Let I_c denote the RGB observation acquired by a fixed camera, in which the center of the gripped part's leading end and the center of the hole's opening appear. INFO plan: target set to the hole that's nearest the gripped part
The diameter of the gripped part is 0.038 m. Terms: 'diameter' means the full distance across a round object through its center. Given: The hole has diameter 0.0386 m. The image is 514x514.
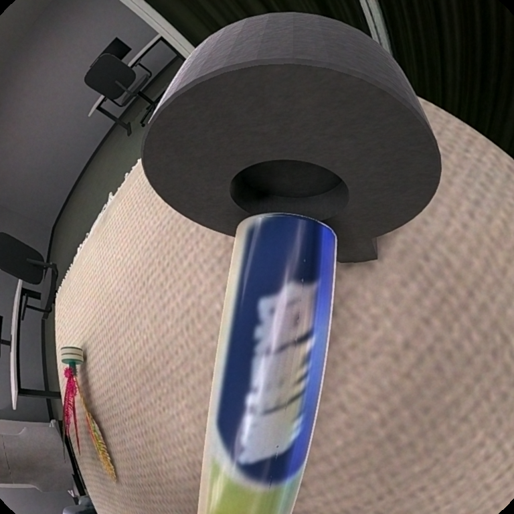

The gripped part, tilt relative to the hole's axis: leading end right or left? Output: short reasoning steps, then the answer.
Leading end at (287, 233)
50 mm back along its center line: (269, 368)
If it were straight, that would be at (274, 369)
The difference has a component of 4.6 px left
At about 2.88 px/mm, that's 4.6 / 2.88 = 1.6 mm
Its rear end leans asin(1.6 / 50) = 2° that way, so its leading end points right
Final answer: Right
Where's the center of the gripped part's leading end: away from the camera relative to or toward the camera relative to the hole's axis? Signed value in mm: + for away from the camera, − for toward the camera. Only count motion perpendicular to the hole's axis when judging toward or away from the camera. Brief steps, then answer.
Leading end at (287, 233), hole at (289, 197)
Gap along the axis ≈ 5.0 mm
Pushed straight in, it lands at (287, 221)
Its miss has a component of 23.5 px away from the camera
Scale that way ≈ 1.31 px/mm
Offset = 23.5 / 1.31 = 17.9 mm
Final answer: 17.9
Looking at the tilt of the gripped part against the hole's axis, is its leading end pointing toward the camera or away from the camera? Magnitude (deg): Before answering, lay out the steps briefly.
Leading end at (287, 233)
50 mm back along its center line: (269, 368)
If it were straight, that would be at (274, 369)
The difference has a component of 0.3 px away from the camera
At about 0.46 px/mm, that's 0.3 / 0.46 = 0.7 mm
Its rear end leans asin(0.7 / 50) = 1° that way, so its leading end points toward the camera
Final answer: 1° toward
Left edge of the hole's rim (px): (230, 195)
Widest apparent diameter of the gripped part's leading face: 99 px
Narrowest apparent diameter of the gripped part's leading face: 38 px
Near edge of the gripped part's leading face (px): (288, 210)
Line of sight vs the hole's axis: 59°
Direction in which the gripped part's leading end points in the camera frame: [0.14, -0.95, 0.26]
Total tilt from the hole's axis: 2°
